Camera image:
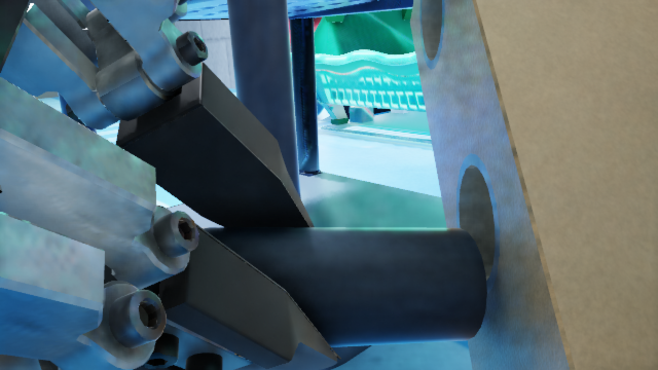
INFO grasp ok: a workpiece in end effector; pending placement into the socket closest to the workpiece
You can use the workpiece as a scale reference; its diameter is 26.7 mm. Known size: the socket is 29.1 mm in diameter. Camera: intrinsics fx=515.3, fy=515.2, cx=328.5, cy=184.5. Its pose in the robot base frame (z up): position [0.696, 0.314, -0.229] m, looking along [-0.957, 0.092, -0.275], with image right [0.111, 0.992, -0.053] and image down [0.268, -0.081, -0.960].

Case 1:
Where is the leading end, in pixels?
(458, 283)
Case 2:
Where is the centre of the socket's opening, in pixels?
(474, 223)
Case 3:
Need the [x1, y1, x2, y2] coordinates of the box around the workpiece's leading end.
[436, 228, 487, 340]
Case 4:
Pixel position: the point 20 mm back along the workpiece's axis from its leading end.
(380, 284)
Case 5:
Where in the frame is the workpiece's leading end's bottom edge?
(462, 340)
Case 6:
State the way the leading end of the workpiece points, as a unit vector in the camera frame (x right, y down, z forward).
[0.98, 0.02, 0.21]
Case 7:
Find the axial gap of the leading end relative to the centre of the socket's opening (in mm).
6 mm
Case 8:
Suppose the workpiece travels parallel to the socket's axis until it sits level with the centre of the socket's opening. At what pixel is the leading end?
(481, 281)
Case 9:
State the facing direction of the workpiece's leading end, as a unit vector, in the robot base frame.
[-0.09, 0.99, -0.13]
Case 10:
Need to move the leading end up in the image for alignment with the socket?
Yes
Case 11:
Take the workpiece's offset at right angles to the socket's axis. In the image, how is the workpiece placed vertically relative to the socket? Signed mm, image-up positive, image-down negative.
-14 mm
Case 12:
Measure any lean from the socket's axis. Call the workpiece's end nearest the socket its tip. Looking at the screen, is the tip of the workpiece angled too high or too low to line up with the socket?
Too low
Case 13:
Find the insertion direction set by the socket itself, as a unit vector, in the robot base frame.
[0.08, 1.00, 0.00]
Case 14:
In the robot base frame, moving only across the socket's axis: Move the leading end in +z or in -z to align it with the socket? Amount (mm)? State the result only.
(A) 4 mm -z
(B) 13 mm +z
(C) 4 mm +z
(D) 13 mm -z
B
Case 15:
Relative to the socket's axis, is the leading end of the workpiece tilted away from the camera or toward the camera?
Away
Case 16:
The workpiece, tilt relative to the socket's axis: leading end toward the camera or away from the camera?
Away
